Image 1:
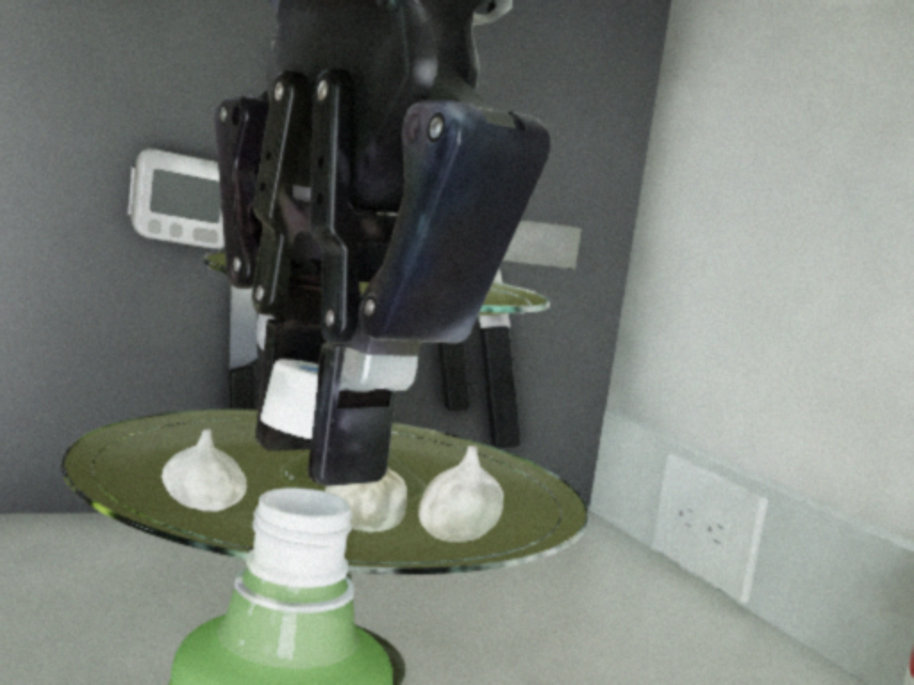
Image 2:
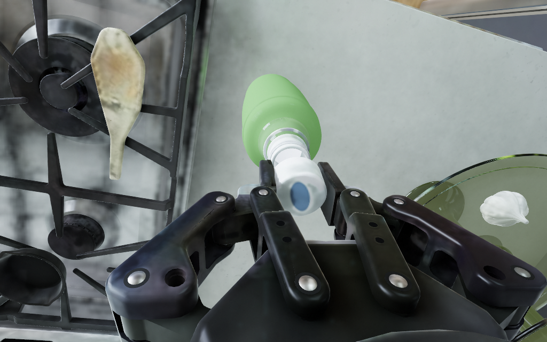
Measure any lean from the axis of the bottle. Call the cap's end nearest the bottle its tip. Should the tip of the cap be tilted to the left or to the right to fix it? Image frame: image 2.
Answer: The tip should be tilted to the left.

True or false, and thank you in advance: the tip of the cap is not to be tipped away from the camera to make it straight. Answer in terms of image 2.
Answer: False
